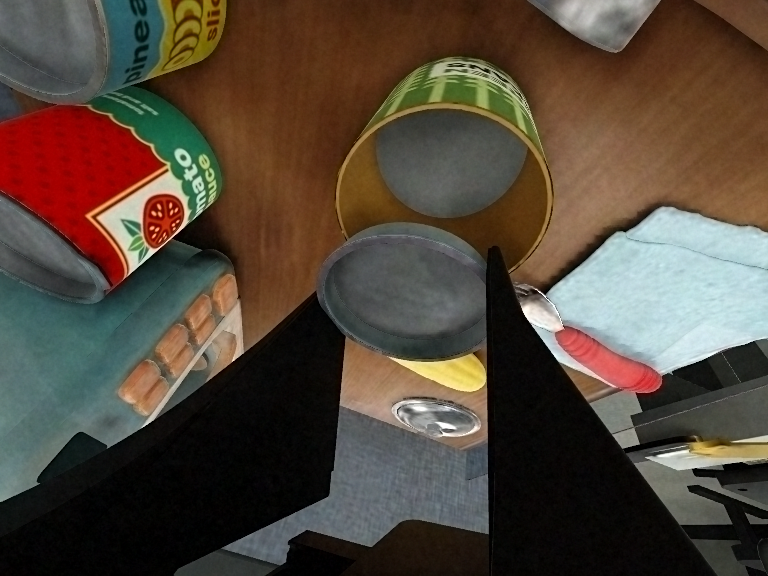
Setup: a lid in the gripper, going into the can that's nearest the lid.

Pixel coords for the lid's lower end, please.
(409, 289)
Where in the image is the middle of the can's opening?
(434, 220)
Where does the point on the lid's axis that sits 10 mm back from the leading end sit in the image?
(405, 310)
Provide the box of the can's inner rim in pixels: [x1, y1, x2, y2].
[339, 109, 547, 290]
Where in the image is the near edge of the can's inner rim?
(459, 108)
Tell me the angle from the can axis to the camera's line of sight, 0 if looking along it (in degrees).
34 degrees
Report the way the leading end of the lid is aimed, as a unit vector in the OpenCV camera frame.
[0.21, -0.71, 0.67]
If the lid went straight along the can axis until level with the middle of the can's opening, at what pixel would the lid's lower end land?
(410, 284)
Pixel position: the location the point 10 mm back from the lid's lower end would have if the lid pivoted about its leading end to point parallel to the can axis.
(405, 310)
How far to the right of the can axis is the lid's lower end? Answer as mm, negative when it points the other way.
-3.7
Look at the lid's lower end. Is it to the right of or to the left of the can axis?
Left
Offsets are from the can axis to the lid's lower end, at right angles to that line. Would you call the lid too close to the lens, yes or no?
No
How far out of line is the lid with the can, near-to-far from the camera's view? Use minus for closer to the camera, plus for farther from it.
+29.0 mm
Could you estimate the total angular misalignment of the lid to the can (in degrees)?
0 degrees
